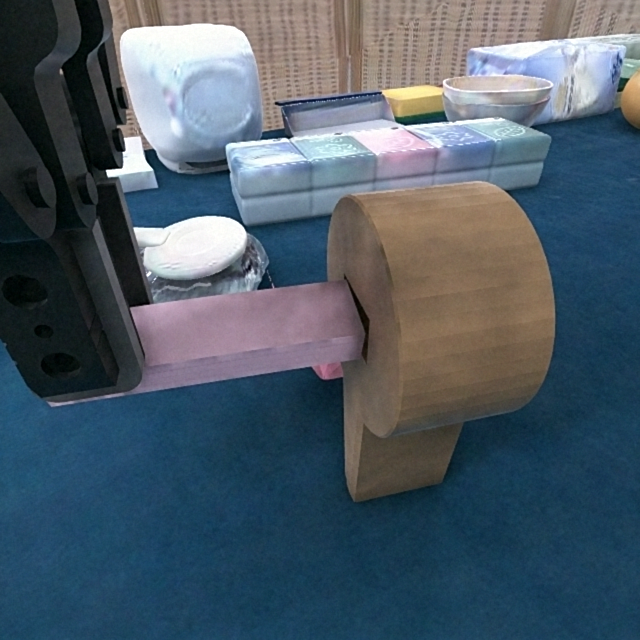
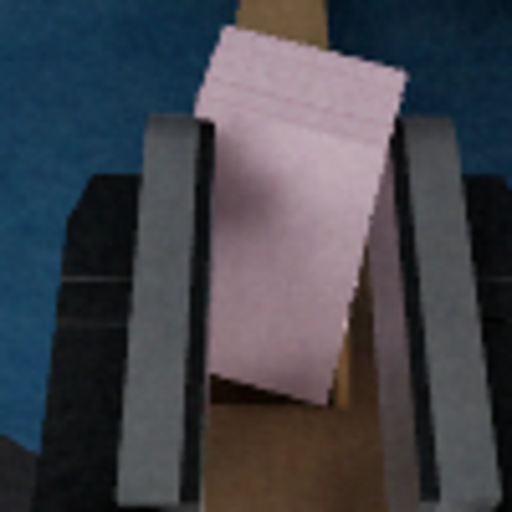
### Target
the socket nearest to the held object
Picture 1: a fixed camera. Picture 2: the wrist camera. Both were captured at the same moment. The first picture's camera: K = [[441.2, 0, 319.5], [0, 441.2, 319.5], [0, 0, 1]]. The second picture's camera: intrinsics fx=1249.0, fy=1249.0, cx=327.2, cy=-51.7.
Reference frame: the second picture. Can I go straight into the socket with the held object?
Not yet. Roll the held object 14° anticlockwise, as seen from its back end. Then slide it straight in.
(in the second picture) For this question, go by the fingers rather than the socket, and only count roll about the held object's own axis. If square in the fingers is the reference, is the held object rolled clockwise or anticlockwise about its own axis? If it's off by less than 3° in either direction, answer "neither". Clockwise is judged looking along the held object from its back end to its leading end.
Clockwise
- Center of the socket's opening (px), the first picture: (355, 317)
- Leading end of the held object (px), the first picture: (353, 318)
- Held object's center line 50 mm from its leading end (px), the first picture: (158, 345)
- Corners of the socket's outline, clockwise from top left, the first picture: (344, 273), (369, 320), (366, 365), (343, 315)
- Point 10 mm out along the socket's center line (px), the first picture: (318, 323)
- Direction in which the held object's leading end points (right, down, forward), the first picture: [0.98, -0.13, 0.17]
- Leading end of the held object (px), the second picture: (273, 351)
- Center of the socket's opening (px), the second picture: (272, 355)
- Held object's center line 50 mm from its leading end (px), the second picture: (288, 204)
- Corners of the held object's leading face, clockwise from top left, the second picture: (222, 299), (344, 333), (326, 406), (199, 370)
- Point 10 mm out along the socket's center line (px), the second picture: (274, 330)
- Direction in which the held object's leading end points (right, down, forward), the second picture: [-0.07, 0.59, 0.80]
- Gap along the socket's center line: 1 mm
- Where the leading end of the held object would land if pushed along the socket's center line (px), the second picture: (273, 353)
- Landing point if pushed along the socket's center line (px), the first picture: (354, 318)
